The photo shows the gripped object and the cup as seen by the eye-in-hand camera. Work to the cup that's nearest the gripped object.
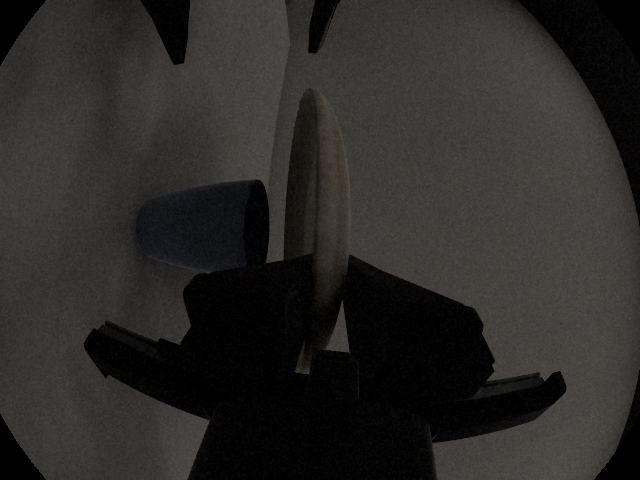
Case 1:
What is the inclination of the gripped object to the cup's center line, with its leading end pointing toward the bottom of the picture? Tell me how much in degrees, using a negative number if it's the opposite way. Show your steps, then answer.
Leading end at [291, 230]
20 mm back along its center line: [318, 231]
If it were straight, that would be at [319, 231]
The difference has a component of 0.5 px toward the bottom of the picture
At about 1.39 px/mm, that's 0.5 / 1.39 = 0.4 mm
Its tail end leans asin(0.4 / 20) = 1° that way, so its leading end points toward the top of the picture
So: -1
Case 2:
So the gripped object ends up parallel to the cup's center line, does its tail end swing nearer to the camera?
yes
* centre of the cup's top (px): [258, 229]
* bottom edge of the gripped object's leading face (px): [288, 356]
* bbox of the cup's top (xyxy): [243, 179, 269, 278]
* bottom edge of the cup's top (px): [258, 278]
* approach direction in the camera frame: [-1.00, -0.03, 0.01]
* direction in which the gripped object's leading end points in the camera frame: [-0.98, -0.04, -0.19]
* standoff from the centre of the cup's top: 27.6 mm
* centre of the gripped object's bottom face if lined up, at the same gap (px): [293, 229]
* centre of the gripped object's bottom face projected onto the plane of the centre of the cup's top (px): [254, 229]
